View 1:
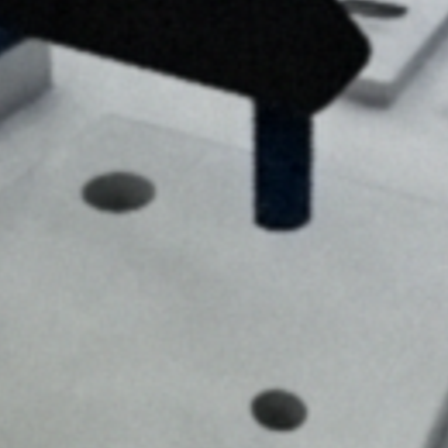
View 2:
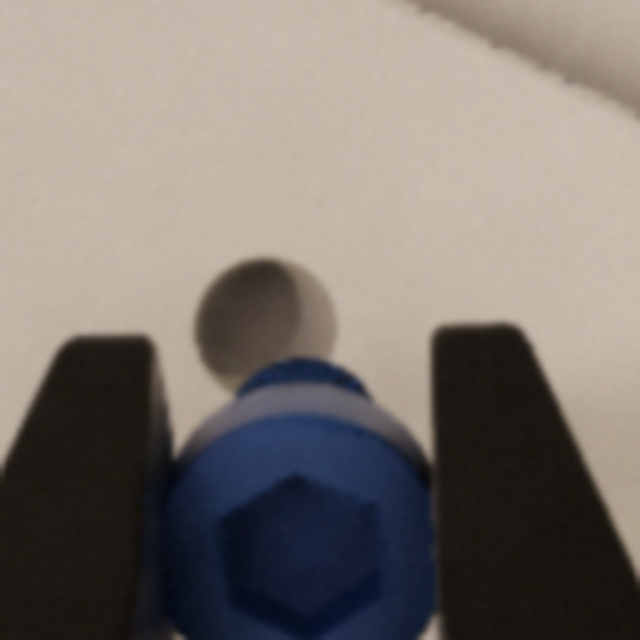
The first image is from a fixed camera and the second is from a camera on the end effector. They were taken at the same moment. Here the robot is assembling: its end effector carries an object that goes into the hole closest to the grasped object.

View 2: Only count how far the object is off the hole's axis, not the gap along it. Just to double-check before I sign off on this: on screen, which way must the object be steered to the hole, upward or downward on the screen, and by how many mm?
Upward, 2.3 mm

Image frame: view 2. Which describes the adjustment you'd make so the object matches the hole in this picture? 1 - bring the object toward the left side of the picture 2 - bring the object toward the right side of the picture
2

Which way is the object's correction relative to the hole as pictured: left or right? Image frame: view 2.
Right

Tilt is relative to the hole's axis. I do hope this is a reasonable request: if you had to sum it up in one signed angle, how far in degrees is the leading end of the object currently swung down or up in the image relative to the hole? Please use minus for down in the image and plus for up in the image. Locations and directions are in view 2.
+4.2°

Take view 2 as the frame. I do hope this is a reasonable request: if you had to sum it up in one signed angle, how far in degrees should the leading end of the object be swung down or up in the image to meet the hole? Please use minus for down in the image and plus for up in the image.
-4.2°

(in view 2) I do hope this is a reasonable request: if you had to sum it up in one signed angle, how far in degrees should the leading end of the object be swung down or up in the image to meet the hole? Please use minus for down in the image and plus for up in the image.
-4.2°

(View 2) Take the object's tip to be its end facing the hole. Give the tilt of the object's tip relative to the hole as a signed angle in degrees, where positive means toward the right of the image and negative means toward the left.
+9.4°

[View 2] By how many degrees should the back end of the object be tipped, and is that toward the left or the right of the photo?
9.4°, toward the right.

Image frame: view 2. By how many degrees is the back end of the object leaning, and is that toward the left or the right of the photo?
9.4°, toward the left.
